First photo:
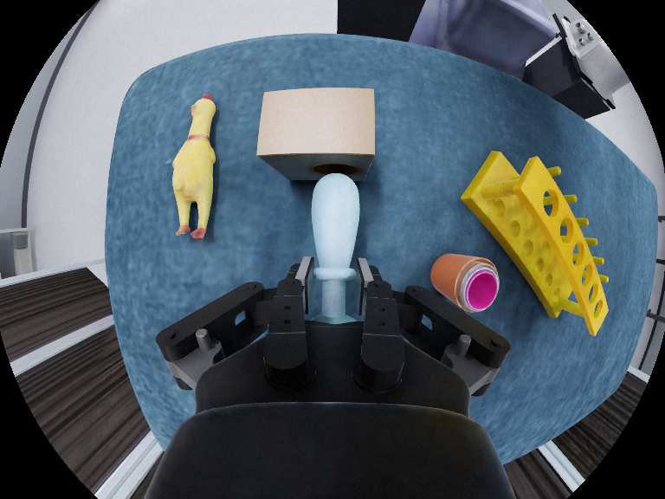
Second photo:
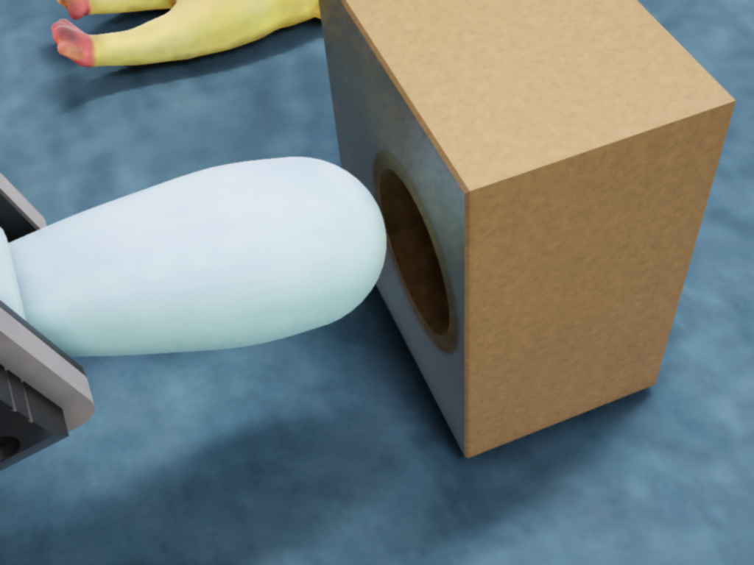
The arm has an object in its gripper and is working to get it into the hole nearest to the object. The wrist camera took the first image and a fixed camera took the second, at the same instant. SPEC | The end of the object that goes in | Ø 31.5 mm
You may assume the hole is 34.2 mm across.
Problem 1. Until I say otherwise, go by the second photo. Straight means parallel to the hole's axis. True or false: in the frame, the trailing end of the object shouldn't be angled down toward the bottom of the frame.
False
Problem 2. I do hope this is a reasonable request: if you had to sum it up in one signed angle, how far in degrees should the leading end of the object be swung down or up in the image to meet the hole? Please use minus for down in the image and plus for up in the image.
+6°
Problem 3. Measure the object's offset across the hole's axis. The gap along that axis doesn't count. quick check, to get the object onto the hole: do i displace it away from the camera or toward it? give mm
away from the camera, 9.7 mm
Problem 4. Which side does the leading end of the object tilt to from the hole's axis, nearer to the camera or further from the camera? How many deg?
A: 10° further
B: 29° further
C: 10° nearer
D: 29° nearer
A
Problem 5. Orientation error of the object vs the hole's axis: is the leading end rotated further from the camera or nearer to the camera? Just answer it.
further
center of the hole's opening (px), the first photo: (335, 169)
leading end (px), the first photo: (336, 175)
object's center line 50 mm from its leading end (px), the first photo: (334, 247)
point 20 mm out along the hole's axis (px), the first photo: (335, 196)
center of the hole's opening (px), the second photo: (412, 253)
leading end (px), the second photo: (378, 226)
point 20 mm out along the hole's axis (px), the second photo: (316, 286)
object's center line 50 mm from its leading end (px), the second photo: (101, 284)
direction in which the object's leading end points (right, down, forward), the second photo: [0.91, -0.21, 0.35]
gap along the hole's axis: 6.7 mm
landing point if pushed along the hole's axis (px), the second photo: (412, 215)
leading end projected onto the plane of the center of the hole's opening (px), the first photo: (336, 165)
